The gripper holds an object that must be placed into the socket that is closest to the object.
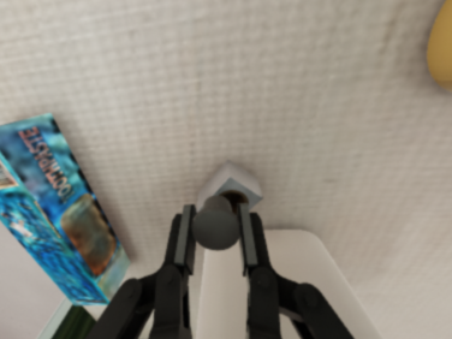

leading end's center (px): (217, 206)
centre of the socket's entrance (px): (231, 203)
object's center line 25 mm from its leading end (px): (215, 229)
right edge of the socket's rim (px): (245, 203)
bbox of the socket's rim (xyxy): [218, 192, 245, 213]
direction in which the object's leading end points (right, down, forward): [0.10, -0.32, 0.94]
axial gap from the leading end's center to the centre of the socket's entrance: 15.8 mm
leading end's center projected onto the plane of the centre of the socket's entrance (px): (217, 193)
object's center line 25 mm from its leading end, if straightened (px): (216, 233)
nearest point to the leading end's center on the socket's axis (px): (233, 217)

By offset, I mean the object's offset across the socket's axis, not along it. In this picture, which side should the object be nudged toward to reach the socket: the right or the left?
It should be nudged toward the right.

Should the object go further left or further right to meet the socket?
right

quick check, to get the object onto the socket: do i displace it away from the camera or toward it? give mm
away from the camera, 10.6 mm

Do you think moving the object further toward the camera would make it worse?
Yes

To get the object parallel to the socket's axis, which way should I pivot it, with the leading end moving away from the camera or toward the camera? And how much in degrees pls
toward, 9 degrees
